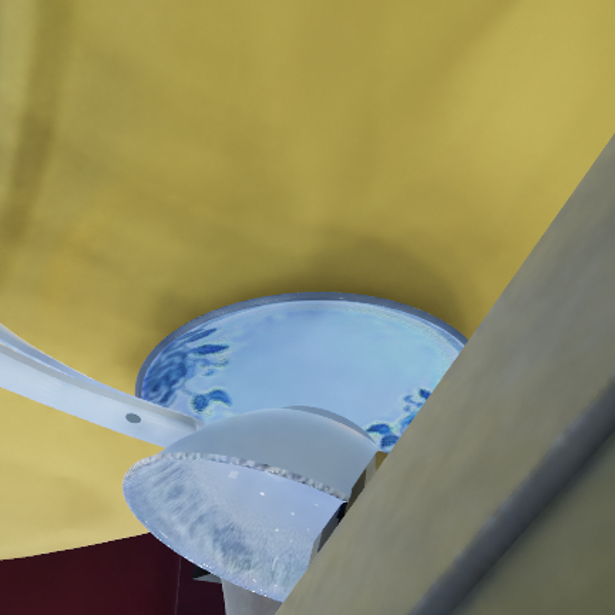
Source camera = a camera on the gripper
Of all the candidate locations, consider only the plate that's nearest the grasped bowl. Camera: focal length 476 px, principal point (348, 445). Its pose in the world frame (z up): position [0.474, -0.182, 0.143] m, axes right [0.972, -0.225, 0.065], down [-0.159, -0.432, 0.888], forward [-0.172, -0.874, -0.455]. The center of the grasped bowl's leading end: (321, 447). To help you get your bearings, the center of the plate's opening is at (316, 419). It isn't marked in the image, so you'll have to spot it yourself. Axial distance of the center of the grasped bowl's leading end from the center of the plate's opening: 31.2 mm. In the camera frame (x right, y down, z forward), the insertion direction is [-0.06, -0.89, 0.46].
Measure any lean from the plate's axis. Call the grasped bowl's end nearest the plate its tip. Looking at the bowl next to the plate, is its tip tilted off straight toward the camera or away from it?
Its tip is tilted off away from the camera.
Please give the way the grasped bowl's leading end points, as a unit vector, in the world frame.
[0.29, -0.22, -0.93]
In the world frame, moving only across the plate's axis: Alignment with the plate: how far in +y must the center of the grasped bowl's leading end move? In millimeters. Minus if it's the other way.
-29.5
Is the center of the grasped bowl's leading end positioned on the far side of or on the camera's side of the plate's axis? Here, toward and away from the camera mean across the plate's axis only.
camera's side
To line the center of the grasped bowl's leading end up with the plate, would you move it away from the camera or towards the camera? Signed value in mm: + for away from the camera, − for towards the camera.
30.9
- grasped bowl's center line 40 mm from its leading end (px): (286, 535)
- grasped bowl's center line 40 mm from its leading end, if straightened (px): (325, 544)
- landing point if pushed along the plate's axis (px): (318, 383)
